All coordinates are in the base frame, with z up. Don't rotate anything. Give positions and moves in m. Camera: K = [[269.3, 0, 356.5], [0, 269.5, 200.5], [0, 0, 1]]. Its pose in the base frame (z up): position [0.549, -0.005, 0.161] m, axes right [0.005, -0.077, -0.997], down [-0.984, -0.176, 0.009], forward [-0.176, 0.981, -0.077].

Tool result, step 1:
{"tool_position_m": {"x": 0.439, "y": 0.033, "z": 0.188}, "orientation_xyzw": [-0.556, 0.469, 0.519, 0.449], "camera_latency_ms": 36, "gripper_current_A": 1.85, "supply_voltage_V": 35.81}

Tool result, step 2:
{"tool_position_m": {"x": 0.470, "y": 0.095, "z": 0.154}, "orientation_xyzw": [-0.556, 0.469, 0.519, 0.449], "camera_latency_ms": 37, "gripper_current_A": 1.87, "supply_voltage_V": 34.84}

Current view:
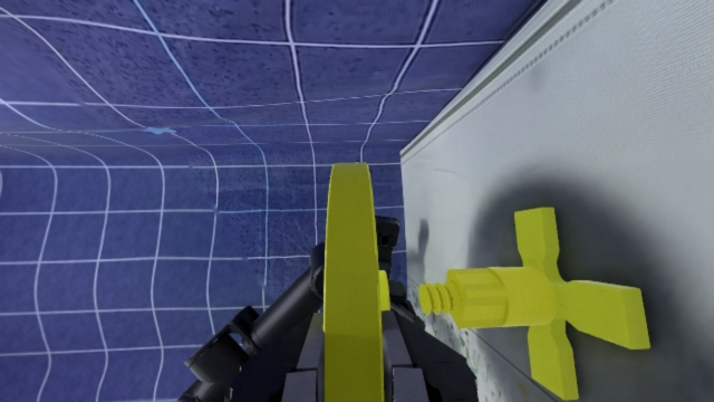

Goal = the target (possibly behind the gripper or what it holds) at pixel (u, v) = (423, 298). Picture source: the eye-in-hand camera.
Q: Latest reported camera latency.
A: 37 ms
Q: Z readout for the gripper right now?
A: 0.154 m
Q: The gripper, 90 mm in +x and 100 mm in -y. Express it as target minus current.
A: {"x": 0.090, "y": -0.100, "z": 0.000}
